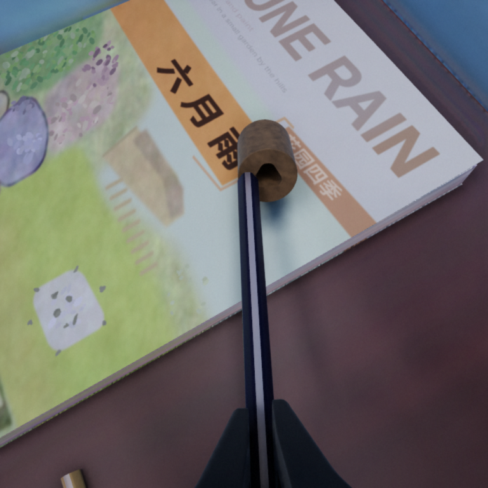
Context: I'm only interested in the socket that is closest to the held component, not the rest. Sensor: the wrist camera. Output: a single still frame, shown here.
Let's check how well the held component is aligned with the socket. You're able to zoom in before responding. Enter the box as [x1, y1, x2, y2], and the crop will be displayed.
[200, 160, 300, 260]
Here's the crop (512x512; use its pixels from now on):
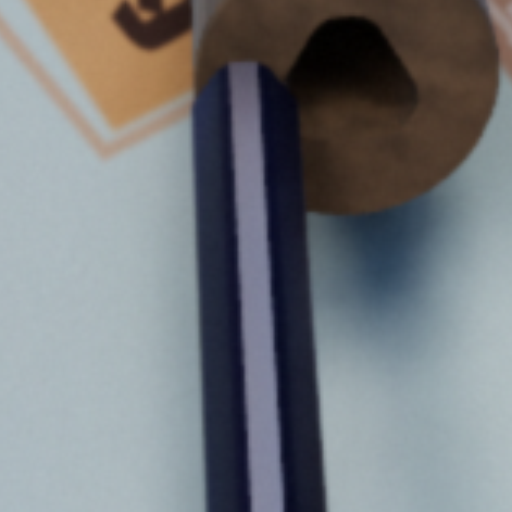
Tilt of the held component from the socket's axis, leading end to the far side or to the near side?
near side
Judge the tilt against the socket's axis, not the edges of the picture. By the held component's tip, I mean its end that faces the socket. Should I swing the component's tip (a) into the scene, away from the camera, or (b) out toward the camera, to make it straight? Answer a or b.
a
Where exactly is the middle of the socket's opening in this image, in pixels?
[347, 85]
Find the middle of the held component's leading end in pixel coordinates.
[244, 100]
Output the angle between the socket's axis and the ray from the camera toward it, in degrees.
28.2°
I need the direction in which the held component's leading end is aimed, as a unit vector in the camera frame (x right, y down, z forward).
[-0.04, -0.82, 0.57]
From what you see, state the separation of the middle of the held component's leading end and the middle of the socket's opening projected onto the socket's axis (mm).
1 mm
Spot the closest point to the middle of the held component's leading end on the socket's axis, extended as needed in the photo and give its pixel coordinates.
[348, 93]
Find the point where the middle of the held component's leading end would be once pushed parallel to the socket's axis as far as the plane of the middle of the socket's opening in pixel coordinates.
[243, 91]
